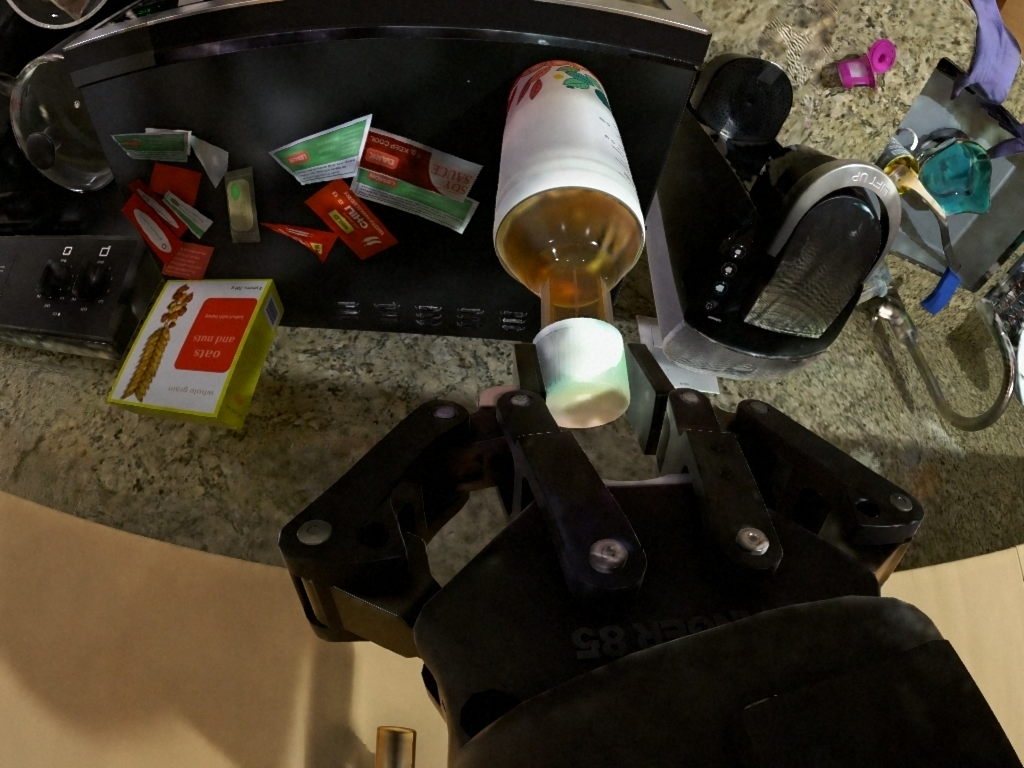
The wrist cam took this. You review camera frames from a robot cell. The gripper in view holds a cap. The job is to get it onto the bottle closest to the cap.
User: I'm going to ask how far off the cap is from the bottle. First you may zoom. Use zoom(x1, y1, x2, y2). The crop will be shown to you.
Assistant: zoom(500, 280, 660, 440)
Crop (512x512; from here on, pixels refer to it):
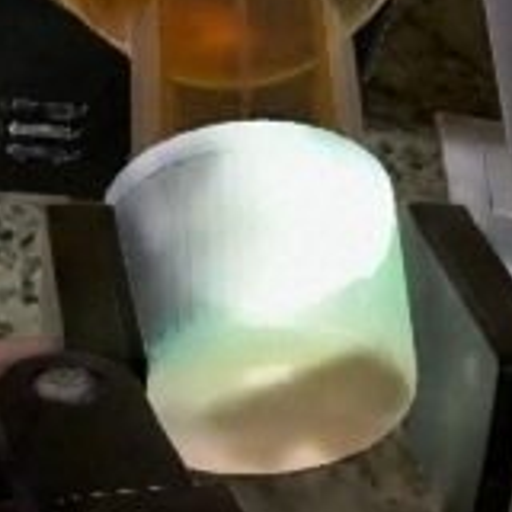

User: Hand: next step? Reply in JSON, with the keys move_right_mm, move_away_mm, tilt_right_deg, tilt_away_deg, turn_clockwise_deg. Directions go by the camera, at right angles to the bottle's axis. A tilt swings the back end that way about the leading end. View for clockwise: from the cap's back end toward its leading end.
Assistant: {"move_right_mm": 0.5, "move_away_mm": 4.2, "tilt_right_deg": 0, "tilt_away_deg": -1, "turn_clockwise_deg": 0}
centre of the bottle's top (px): (250, 178)
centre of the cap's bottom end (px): (247, 211)
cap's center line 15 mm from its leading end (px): (254, 327)
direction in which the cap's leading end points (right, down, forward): [0.02, -0.84, 0.54]
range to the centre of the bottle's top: 18.2 cm
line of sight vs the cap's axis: 53 degrees
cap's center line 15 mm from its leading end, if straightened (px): (255, 326)
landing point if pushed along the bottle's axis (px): (243, 155)
